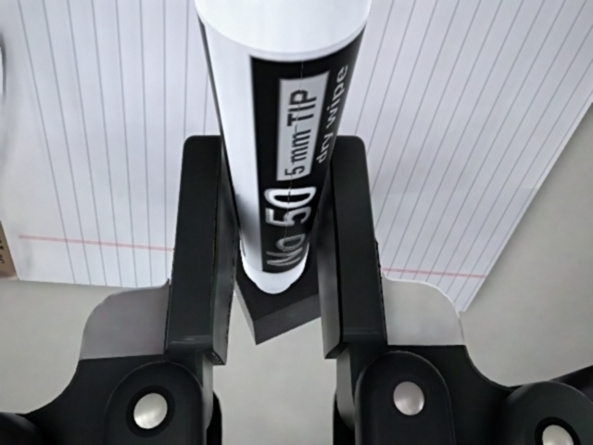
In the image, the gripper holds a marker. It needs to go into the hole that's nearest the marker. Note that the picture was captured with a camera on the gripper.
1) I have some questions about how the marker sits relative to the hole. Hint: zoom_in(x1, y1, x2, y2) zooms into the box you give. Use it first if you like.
zoom_in(130, 150, 350, 370)
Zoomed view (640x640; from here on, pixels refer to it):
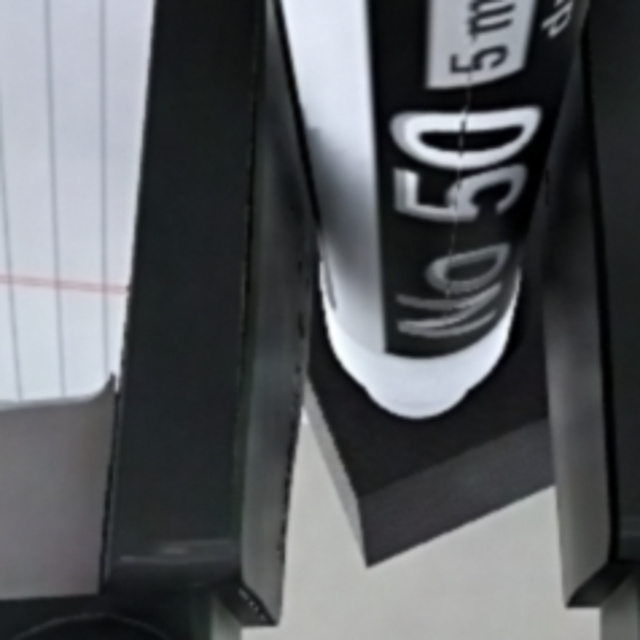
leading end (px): [417, 360]
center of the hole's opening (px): [448, 301]
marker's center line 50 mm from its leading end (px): [426, 106]
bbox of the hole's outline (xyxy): [363, 224, 532, 382]
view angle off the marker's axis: 19°
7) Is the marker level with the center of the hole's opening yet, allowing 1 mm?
no
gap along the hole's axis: 9 mm
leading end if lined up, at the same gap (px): [450, 268]
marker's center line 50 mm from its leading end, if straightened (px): [424, 100]
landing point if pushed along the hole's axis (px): [416, 388]
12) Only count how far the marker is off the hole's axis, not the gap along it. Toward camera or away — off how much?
10 mm toward the camera.
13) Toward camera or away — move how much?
10 mm away from the camera.
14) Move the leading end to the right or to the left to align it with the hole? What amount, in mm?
right, 3 mm
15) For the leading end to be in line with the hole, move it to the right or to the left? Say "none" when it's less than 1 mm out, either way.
right
